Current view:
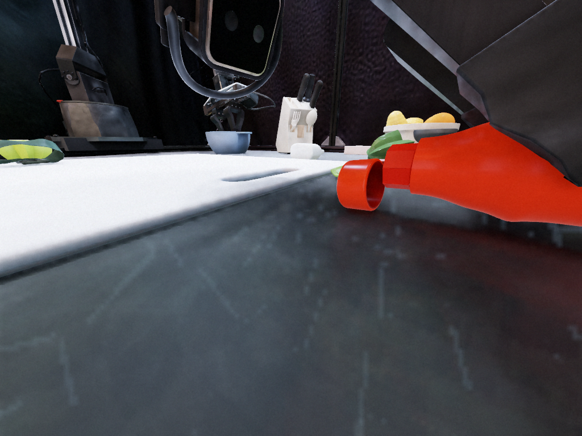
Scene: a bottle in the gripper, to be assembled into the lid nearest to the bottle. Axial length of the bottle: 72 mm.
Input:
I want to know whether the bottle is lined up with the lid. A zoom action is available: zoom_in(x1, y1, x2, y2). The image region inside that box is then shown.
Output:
zoom_in(262, 0, 582, 320)
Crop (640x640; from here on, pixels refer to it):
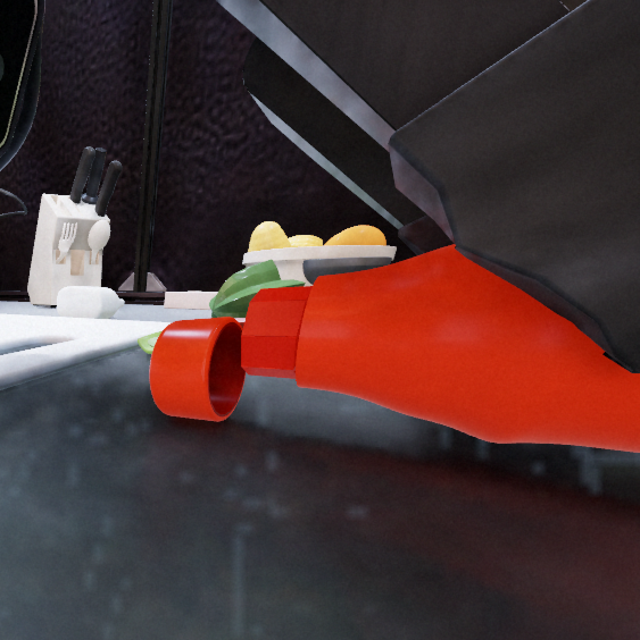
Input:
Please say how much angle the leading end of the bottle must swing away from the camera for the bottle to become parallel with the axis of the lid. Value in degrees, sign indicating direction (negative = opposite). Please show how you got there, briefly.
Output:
Leading end at (254, 333)
30 mm back along its center line: (488, 335)
If it were straight, that would be at (493, 323)
The difference has a component of 1.3 px further from the camera
At about 0.69 px/mm, that's 1.3 / 0.69 = 1.9 mm
Its back end leans asin(1.9 / 30) = 4° that way, so its leading end points nearer to the camera
Answer: 4
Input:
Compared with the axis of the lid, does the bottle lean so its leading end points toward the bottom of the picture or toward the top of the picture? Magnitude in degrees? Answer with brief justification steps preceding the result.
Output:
Leading end at (254, 333)
30 mm back along its center line: (488, 335)
If it were straight, that would be at (493, 323)
The difference has a component of 11.3 px toward the bottom of the picture
At about 7.8 px/mm, that's 11.3 / 7.8 = 1.4 mm
Its back end leans asin(1.4 / 30) = 3° that way, so its leading end points toward the top of the picture
Answer: Up, 3 degrees
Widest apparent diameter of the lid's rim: 90 px
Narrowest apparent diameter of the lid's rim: 35 px
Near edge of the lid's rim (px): (209, 372)
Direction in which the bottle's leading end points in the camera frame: [-0.74, -0.19, 0.64]
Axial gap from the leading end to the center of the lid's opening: 3.0 mm
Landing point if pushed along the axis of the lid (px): (238, 334)
